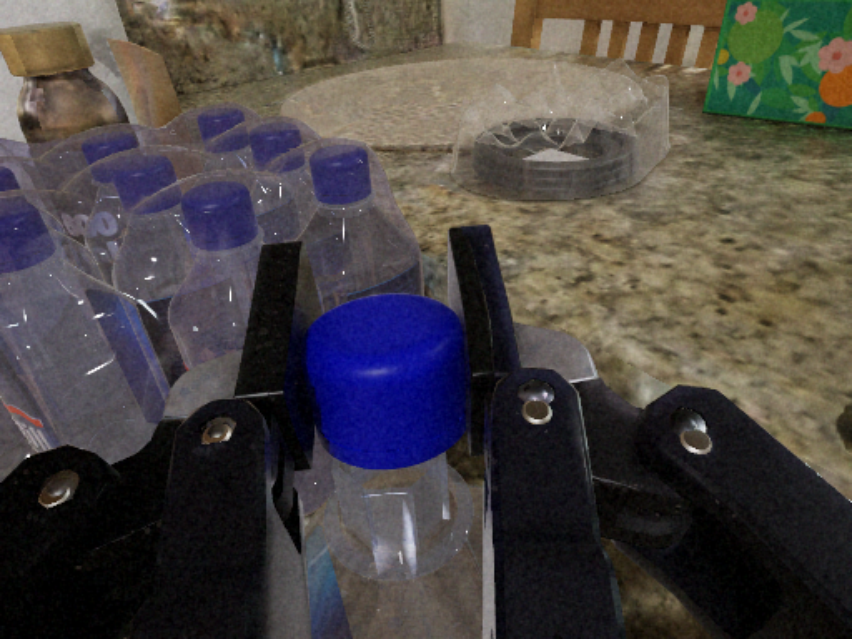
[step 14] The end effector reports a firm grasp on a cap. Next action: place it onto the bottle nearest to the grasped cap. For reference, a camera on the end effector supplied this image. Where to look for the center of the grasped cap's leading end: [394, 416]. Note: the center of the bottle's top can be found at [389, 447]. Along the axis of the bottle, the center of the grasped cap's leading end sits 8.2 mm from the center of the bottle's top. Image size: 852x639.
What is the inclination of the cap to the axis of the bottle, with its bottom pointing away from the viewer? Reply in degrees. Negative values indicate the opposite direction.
-7

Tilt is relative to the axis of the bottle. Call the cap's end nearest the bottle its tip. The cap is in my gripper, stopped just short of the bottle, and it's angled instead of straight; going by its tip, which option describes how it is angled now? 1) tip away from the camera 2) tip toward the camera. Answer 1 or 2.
2

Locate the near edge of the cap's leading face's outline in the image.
[401, 469]

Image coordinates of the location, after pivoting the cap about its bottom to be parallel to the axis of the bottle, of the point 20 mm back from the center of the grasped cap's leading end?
[383, 332]

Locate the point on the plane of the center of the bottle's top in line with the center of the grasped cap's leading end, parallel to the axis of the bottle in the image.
[397, 446]
